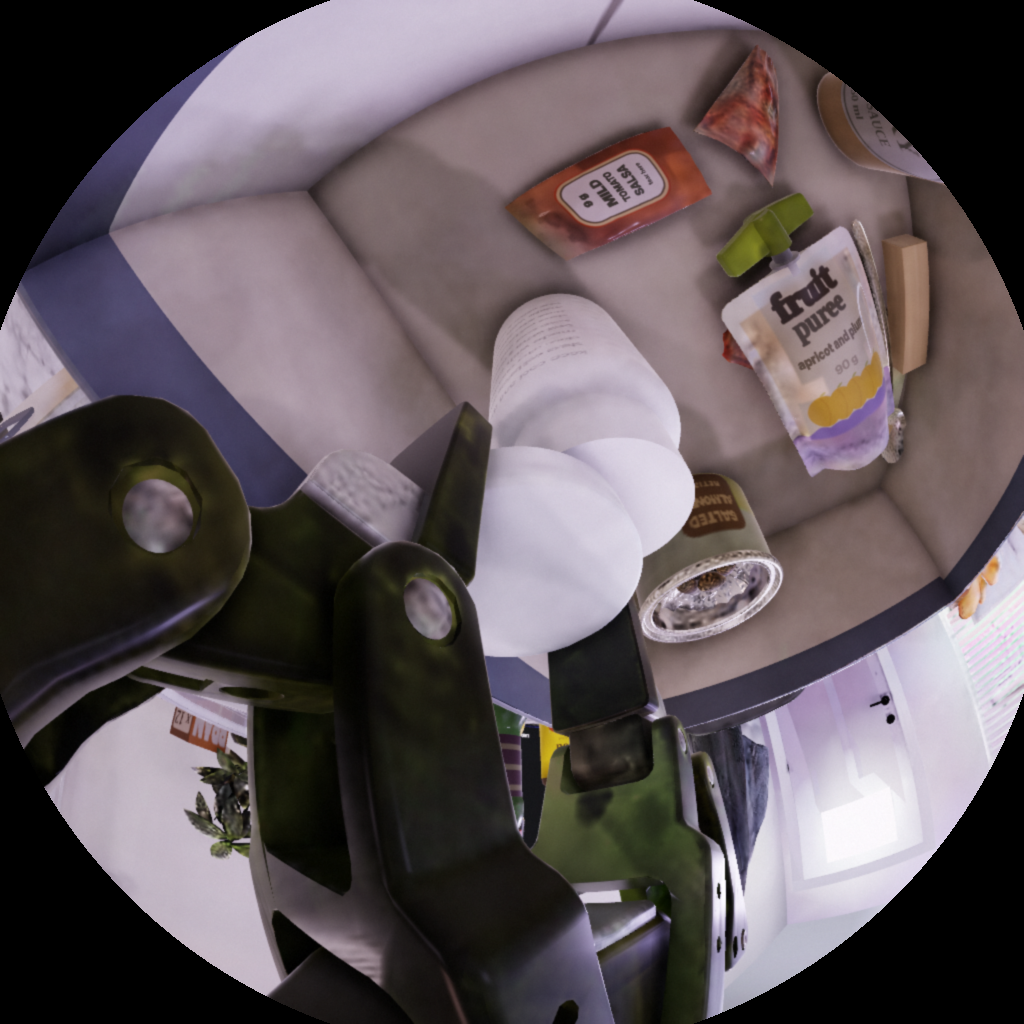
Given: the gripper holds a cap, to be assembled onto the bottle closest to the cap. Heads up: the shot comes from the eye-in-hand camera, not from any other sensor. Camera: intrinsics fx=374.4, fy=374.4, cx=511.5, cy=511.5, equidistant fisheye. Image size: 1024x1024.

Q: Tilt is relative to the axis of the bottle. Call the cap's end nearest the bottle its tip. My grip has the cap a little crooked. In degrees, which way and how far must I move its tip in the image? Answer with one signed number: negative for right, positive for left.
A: -5°

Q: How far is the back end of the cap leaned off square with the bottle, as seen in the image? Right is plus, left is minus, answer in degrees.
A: 5°

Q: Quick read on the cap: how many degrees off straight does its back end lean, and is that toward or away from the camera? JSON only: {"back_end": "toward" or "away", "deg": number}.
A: {"back_end": "toward", "deg": 9}

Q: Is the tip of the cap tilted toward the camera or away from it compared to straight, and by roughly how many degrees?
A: Away from the camera, 9°

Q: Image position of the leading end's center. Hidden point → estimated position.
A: (515, 549)

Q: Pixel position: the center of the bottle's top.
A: (606, 515)

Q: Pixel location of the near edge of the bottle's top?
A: (604, 438)

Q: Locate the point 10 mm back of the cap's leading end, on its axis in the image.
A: (519, 585)

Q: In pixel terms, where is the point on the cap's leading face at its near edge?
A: (487, 448)

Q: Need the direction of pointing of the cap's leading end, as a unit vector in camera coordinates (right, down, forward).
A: [-0.07, -0.58, 0.81]

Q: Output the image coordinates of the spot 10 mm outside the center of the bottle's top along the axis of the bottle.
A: (615, 552)

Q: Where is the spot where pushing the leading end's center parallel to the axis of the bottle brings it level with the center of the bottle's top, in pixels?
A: (514, 525)

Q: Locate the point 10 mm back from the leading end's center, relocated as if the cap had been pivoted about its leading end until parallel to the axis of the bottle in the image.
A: (516, 591)
